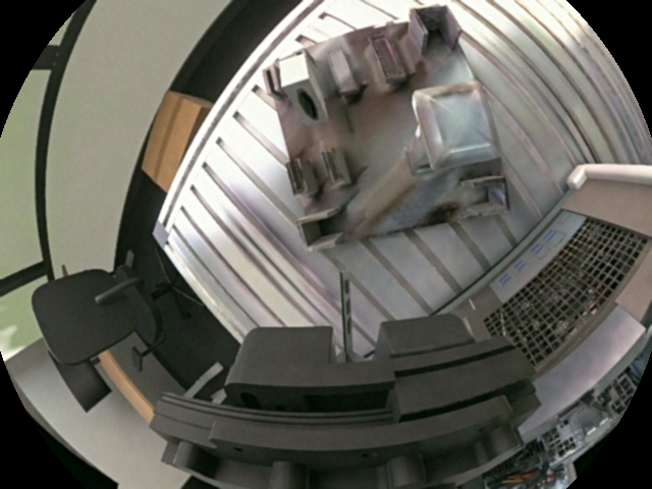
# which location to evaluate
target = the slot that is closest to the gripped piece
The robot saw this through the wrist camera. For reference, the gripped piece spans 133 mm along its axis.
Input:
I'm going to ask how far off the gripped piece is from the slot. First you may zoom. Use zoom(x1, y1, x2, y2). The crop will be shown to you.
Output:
zoom(190, 50, 560, 420)
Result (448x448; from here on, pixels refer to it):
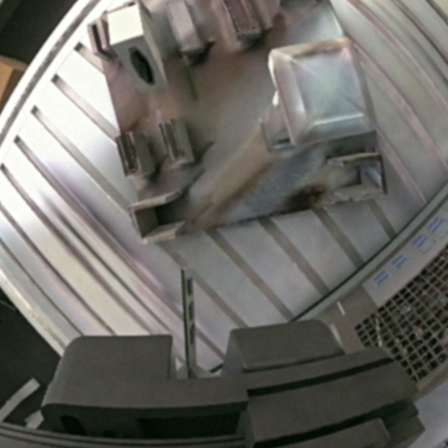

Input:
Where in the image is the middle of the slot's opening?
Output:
(142, 67)

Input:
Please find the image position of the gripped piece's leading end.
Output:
(186, 267)

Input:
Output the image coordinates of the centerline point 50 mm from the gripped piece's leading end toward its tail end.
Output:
(191, 351)

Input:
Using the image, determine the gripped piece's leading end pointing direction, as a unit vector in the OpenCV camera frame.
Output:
[-0.06, -1.00, 0.05]

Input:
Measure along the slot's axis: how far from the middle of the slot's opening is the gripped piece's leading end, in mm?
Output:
131.0 mm

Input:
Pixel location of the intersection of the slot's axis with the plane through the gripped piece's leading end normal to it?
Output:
(176, 269)

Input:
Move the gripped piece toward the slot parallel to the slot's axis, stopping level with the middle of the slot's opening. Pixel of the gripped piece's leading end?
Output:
(153, 73)

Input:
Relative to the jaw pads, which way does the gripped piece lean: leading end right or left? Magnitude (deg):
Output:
Left, 0.2°

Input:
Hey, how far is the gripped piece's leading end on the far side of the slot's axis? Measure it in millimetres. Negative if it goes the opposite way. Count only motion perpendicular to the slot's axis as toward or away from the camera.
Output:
7.7

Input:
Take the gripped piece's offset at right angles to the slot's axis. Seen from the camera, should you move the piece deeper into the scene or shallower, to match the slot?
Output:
Shallower

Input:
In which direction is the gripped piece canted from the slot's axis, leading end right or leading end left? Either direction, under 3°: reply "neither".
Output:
Right

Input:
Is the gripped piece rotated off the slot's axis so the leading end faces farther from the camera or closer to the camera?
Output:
Closer

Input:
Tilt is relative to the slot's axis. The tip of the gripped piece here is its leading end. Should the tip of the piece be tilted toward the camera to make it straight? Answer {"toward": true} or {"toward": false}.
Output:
{"toward": false}
